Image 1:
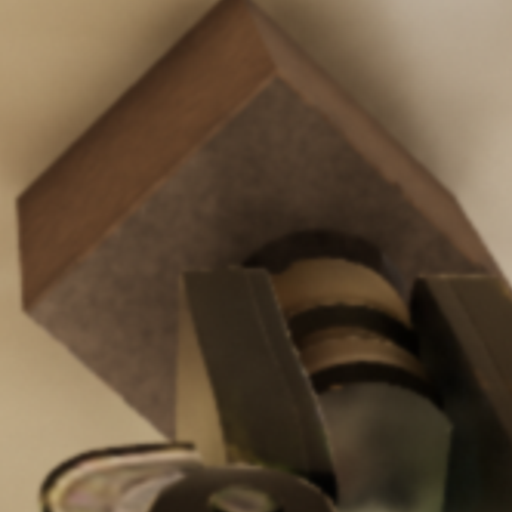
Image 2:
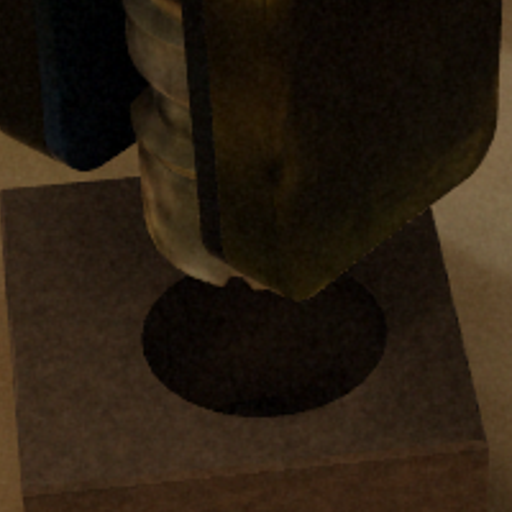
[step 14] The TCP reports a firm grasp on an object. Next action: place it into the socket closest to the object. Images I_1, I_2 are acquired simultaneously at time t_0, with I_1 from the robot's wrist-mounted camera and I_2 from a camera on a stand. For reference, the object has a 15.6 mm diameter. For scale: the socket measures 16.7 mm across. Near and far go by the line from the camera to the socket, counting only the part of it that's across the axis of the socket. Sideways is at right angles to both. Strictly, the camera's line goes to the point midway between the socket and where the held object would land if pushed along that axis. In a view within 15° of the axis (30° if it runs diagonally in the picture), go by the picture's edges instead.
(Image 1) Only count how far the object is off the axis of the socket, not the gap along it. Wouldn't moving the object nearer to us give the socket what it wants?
No
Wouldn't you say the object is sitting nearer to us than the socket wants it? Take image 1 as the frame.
Yes
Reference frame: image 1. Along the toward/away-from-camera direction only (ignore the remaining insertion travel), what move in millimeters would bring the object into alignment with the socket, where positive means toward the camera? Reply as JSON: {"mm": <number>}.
{"mm": -2.0}
